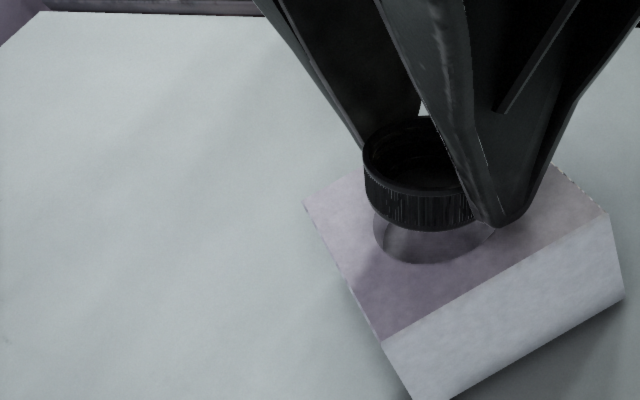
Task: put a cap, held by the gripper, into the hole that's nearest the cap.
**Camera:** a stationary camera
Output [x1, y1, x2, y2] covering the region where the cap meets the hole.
[290, 60, 580, 350]
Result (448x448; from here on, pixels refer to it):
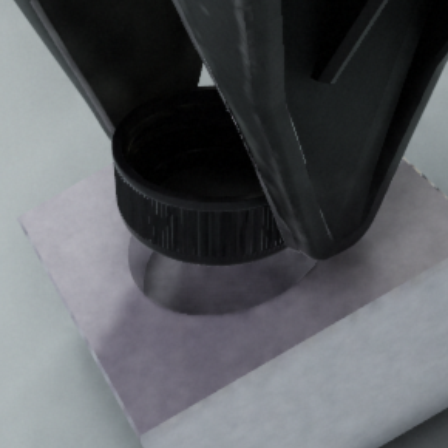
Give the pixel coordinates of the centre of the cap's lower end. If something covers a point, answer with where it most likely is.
(216, 208)
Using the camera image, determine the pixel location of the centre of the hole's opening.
(227, 232)
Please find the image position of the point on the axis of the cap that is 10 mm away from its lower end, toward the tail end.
(216, 153)
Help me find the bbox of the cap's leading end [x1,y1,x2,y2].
[120, 154, 315, 271]
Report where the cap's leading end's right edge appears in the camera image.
(310, 194)
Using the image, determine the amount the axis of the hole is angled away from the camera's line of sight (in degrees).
46°
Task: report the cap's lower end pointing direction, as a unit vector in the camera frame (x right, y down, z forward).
[0.08, 0.79, 0.60]
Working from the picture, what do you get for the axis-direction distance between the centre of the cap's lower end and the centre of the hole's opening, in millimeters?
5.5 mm
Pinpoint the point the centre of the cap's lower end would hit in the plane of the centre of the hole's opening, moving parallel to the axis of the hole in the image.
(226, 233)
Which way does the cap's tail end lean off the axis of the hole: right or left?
right
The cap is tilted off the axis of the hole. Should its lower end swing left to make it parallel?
no
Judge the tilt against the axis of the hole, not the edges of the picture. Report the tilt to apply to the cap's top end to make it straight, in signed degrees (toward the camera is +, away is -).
+4°
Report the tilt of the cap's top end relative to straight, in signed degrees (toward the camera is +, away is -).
-4°
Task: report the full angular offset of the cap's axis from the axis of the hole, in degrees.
19°
